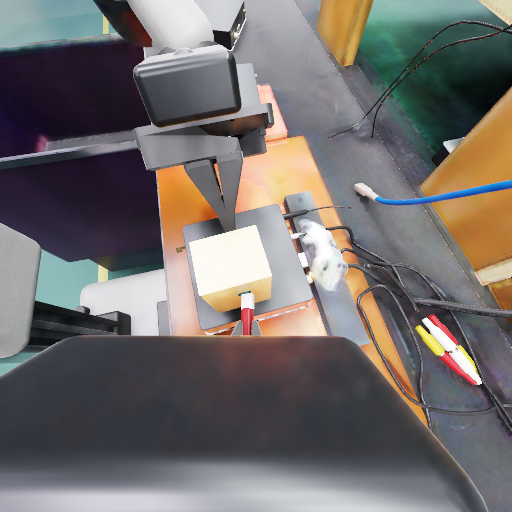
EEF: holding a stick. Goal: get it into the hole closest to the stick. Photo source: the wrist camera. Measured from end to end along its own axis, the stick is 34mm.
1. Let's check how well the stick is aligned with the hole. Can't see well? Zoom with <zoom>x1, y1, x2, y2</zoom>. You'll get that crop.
<zoom>200, 270, 300, 370</zoom>
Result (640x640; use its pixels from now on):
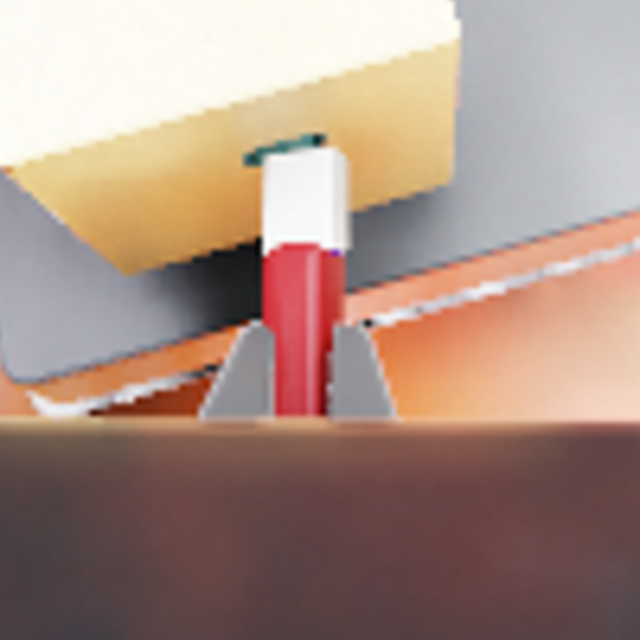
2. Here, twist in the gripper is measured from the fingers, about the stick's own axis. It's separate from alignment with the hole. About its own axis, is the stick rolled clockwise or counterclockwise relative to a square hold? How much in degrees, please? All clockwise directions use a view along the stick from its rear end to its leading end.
Hard to tell from this view: probably between 10.0° clockwise and 30.0° counterclockwise. I'd look again from closer, or from another side.
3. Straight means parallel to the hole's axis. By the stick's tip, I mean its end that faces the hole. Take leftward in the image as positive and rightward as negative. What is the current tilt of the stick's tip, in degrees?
-15.7°
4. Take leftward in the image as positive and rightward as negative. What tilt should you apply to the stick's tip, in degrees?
15.7°
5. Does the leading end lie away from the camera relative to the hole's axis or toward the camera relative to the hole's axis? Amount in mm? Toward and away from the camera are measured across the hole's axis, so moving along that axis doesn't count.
Hard to tell from this view: probably between 10.0 mm toward and 2.0 mm away. I'd look again from closer, or from another side.
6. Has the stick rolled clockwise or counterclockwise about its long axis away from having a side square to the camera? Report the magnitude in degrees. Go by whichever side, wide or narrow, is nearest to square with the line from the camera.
Can't tell exactly from this view: somewhere between 9.0° clockwise and 31.0° counterclockwise. I'd look again from closer, or from another side.
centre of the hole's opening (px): (285, 150)
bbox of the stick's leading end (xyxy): [265, 147, 348, 162]
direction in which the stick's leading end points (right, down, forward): [0.00, -0.92, 0.39]
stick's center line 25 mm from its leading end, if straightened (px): (370, 392)
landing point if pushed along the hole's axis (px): (298, 126)
